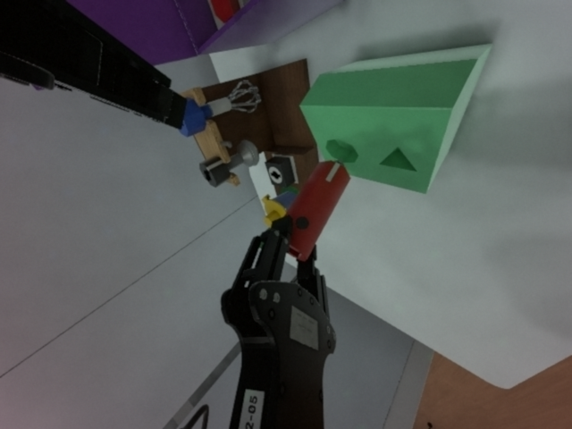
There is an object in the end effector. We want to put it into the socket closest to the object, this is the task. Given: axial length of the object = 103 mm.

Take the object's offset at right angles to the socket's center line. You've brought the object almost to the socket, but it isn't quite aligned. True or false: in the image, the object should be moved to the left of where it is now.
True
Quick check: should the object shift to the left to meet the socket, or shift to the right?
It should shift to the left.
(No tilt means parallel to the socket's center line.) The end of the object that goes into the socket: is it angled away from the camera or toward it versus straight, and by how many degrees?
Away from the camera, 14°
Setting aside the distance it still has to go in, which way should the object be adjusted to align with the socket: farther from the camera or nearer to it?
Farther
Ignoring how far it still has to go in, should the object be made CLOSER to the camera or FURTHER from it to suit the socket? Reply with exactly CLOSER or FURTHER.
FURTHER
